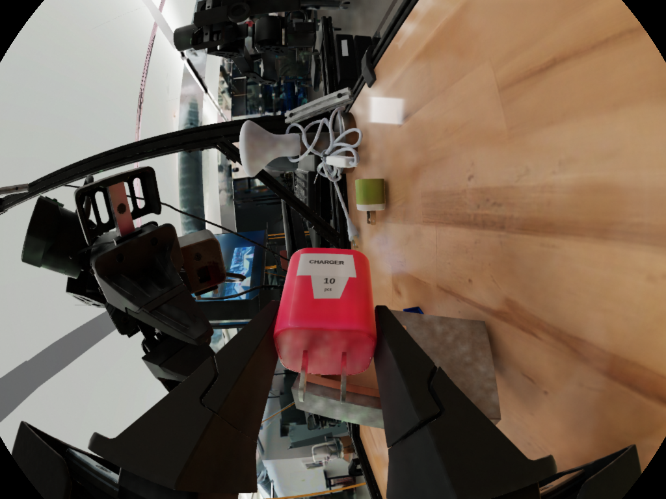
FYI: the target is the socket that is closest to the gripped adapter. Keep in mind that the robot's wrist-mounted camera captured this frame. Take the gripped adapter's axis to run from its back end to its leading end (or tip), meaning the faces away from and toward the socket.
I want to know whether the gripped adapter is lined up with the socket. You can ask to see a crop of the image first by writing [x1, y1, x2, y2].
[190, 200, 440, 450]
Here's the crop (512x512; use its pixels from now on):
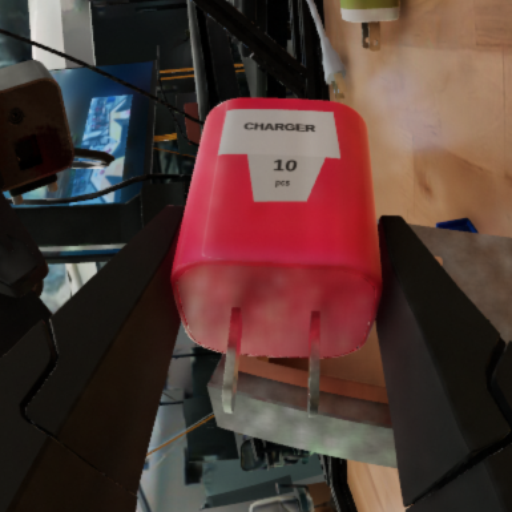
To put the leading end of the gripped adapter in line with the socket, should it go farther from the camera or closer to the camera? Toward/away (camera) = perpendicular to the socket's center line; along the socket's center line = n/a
Farther
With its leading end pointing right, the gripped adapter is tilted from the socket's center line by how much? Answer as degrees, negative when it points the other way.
-2
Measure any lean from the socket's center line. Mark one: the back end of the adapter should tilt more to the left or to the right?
left
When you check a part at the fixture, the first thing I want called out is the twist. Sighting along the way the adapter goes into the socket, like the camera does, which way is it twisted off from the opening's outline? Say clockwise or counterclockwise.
counterclockwise
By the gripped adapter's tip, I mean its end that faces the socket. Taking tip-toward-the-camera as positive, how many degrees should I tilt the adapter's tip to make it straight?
10 degrees
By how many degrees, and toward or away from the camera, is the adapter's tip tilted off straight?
10 degrees, away from the camera.
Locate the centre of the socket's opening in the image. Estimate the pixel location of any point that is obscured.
[349, 310]
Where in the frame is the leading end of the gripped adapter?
[281, 277]
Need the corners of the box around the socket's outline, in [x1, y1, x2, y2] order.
[255, 245, 428, 390]
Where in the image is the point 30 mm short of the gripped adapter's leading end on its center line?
[281, 181]
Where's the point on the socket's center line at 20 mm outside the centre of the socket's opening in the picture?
[355, 251]
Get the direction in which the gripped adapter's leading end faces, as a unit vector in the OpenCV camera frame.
[-0.01, 0.78, 0.62]
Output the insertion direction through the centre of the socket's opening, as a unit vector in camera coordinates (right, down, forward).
[0.01, 0.88, 0.47]
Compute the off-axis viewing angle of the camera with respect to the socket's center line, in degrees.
40 deg
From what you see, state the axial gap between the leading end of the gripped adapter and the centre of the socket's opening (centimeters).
1.67 cm
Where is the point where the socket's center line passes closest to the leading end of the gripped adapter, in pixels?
[354, 262]
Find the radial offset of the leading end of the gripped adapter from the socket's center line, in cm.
1.62 cm
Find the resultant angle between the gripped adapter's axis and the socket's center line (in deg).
11 deg
